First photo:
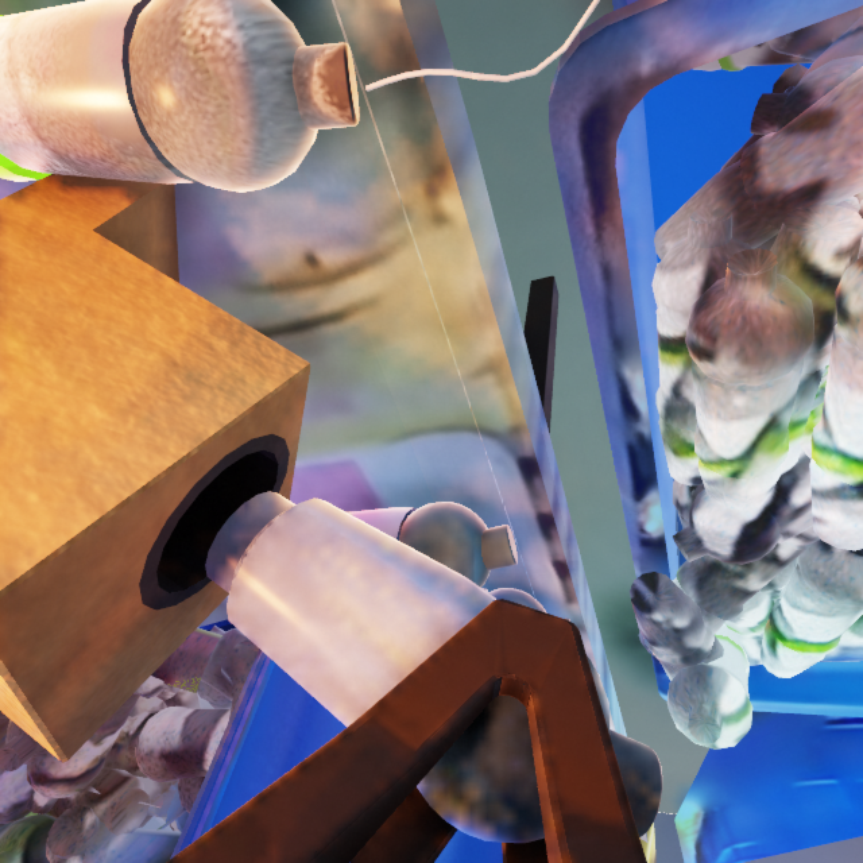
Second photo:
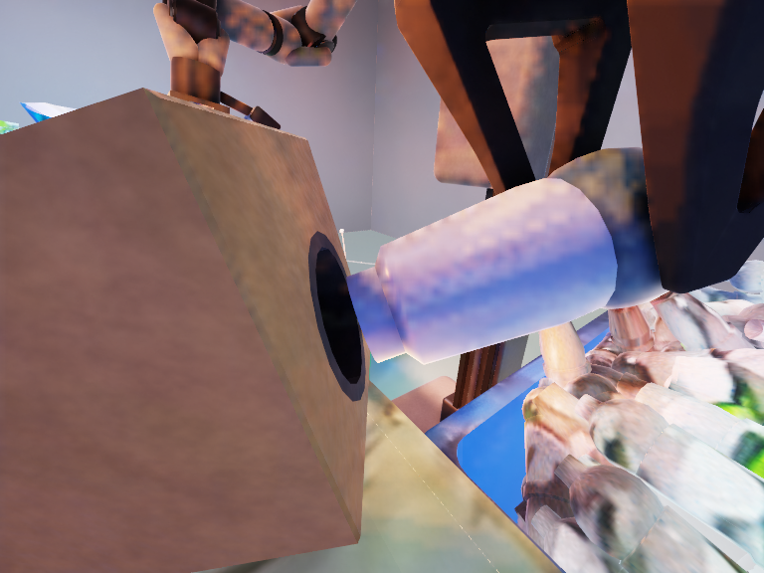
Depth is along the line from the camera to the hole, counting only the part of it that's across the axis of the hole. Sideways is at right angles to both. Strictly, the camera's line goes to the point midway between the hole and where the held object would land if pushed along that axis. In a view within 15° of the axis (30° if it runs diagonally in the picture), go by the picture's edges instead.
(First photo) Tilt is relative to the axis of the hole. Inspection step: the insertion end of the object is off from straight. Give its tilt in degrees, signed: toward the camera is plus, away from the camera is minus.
-8.0°
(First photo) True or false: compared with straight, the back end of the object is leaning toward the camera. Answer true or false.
true
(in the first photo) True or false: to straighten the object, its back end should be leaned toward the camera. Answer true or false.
false
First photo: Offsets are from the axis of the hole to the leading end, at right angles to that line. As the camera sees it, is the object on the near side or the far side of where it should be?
the far side
